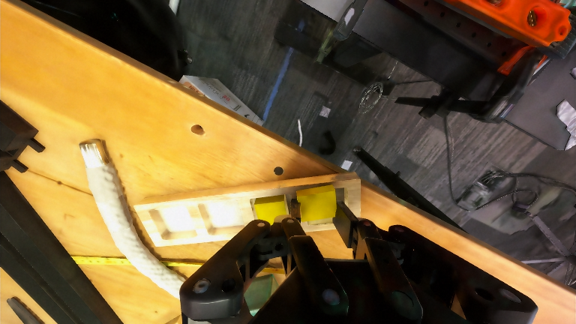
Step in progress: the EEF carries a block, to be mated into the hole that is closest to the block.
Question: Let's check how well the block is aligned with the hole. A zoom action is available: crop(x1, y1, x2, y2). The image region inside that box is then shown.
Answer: crop(250, 150, 360, 260)
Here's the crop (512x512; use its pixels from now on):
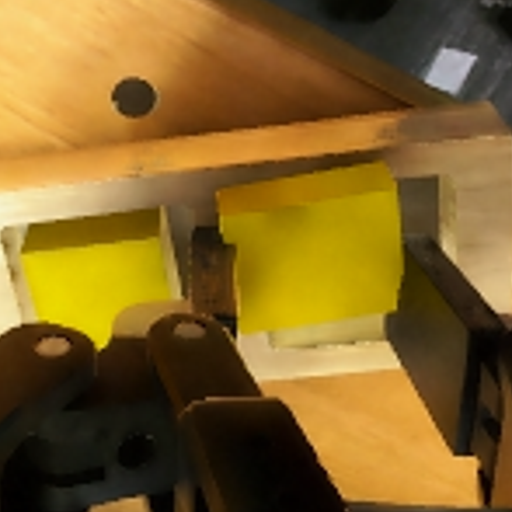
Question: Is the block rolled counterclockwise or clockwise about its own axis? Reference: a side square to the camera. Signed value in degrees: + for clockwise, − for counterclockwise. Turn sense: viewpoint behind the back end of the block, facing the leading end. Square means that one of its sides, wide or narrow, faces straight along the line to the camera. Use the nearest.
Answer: 5
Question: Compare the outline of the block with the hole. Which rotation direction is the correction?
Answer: Clockwise
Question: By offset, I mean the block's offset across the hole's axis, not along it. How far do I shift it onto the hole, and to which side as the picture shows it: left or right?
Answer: 8 mm to the right
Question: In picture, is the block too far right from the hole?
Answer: No
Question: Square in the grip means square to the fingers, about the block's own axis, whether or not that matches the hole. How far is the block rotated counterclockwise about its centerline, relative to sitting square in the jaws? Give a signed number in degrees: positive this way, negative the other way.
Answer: 14
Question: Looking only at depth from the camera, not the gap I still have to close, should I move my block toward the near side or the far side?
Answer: Toward the far side.
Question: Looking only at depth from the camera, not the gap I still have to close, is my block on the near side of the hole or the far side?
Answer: It's on the near side.
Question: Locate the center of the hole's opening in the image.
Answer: [356, 266]
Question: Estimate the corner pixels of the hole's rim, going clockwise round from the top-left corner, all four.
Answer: [247, 194], [453, 171], [458, 333], [268, 351]
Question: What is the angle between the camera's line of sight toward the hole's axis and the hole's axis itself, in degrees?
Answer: 37 deg
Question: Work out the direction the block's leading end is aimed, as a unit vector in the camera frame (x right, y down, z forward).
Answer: [0.00, -0.34, 0.94]
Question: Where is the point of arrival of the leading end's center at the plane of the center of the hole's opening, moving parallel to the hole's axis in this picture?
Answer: [305, 223]
